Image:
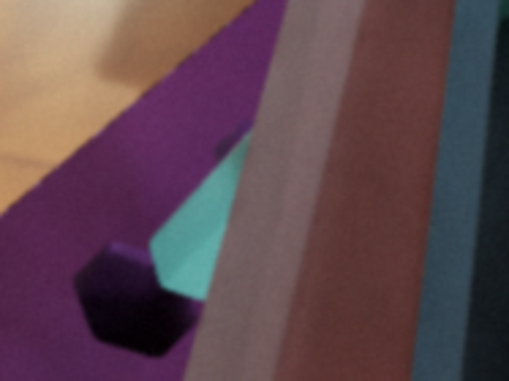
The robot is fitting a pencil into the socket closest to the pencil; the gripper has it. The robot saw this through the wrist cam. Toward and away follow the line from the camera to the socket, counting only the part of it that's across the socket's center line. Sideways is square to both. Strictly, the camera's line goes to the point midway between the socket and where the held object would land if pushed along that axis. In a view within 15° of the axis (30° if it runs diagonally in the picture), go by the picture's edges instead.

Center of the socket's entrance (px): (135, 298)
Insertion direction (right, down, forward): [-0.35, 0.71, 0.61]
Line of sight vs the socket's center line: 36°
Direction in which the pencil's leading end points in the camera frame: [-0.36, 0.53, 0.77]
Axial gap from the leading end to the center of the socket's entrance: 10.8 mm
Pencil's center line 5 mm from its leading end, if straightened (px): (206, 228)
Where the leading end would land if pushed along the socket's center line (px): (157, 315)

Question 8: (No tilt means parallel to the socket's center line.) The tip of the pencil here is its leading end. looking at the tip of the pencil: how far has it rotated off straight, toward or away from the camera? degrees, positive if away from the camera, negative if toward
+13°
